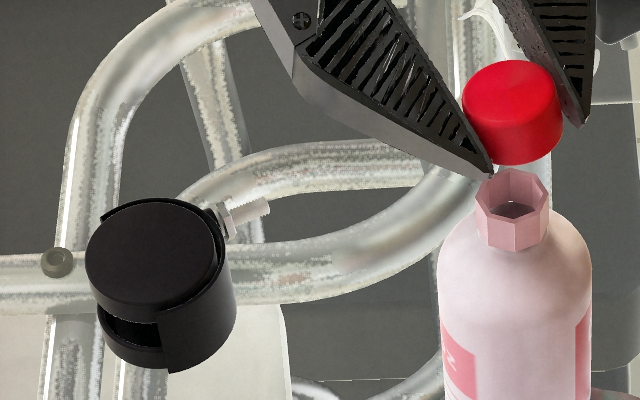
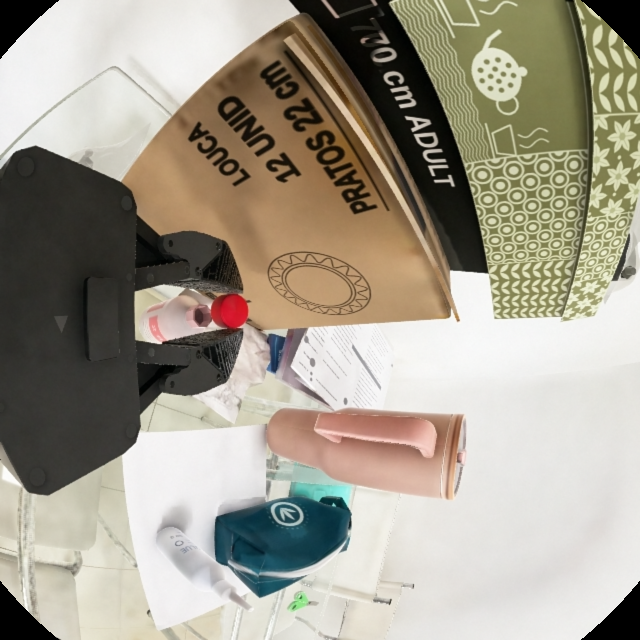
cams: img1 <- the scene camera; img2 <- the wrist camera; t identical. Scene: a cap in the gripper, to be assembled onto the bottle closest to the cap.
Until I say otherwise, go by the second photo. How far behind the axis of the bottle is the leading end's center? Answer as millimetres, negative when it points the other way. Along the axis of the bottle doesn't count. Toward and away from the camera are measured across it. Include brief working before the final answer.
The second photo: leading end at (224, 311), bottle at (202, 315)
The first photo: leading end at (516, 133), bottle at (512, 195)
Let g be the gap along the axis, d the offset away from the second photo's camera, and s the offset downward in the second photo
s ≈ -0.1 mm
In the second photo it looks 15.8 mm out along the axis: 0.53 g + 0.85 d = 15.8
In the first photo it looks 15.2 mm out along the axis: 0.64 g - 0.62 d - 0.46 s = 15.2
Solving: g = 26.0 mm, d = 2.4 mm
Final answer: 2.4

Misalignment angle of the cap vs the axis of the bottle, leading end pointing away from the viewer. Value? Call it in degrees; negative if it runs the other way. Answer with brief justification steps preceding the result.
Leading end at (224, 311)
10 mm back along its center line: (231, 311)
If it were straight, that would be at (232, 310)
The difference has a component of 1.3 px toward the viewer
At about 1.14 px/mm, that's 1.3 / 1.14 = 1.1 mm
Its back end leans asin(1.1 / 10) = 6° that way, so its leading end points away from the viewer
Final answer: 6
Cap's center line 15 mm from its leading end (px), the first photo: (507, 91)
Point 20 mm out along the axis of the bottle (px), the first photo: (510, 144)
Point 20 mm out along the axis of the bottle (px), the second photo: (217, 313)
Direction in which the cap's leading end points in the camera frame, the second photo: [-0.76, 0.00, 0.65]
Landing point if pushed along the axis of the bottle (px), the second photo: (205, 314)
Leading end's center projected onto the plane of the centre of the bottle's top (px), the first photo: (518, 200)
